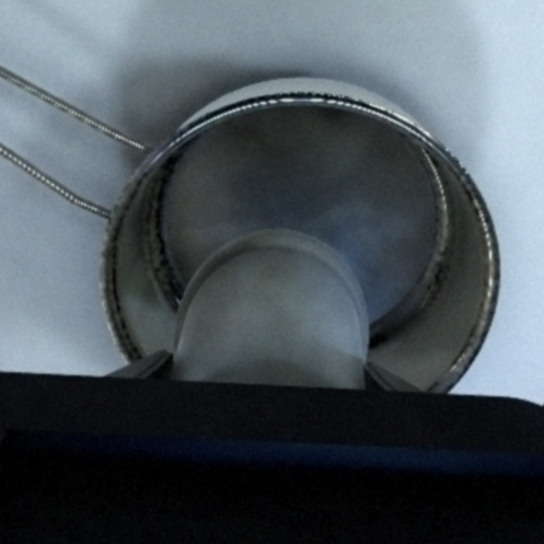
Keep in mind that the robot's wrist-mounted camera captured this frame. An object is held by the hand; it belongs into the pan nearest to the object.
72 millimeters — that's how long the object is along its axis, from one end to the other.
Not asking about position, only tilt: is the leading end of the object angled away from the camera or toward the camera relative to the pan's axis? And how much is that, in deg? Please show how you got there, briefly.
Leading end at (272, 326)
20 mm back along its center line: (270, 373)
If it were straight, that would be at (268, 393)
The difference has a component of 18.1 px toward the camera
At about 4.16 px/mm, that's 18.1 / 4.16 = 4.4 mm
Its back end leans asin(4.4 / 20) = 13° that way, so its leading end points away from the camera
Answer: away, 13 degrees

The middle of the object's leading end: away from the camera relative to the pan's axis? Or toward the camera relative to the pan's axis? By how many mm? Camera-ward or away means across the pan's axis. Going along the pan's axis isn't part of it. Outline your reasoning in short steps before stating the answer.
Leading end at (272, 326), pan at (301, 282)
Gap along the axis ≈ 6.3 mm
Pushed straight in, it lands at (273, 308)
Its miss has a component of 26.7 px away from the camera
Scale that way ≈ 3.64 px/mm
Offset = 26.7 / 3.64 = 7.3 mm
Answer: away, 7.3 mm

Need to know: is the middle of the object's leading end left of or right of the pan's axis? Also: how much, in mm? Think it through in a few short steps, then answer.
Leading end at (272, 326), pan at (301, 282)
Gap along the axis ≈ 6.3 mm
Pushed straight in, it lands at (273, 308)
Its miss has a component of 26.6 px left
Scale that way ≈ 4.06 px/mm
Offset = 26.6 / 4.06 = 6.6 mm
Answer: left, 6.6 mm
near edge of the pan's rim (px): (308, 103)
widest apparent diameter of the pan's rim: 379 px
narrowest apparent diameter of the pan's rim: 338 px
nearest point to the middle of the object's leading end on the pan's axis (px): (301, 299)
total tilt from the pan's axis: 13 degrees
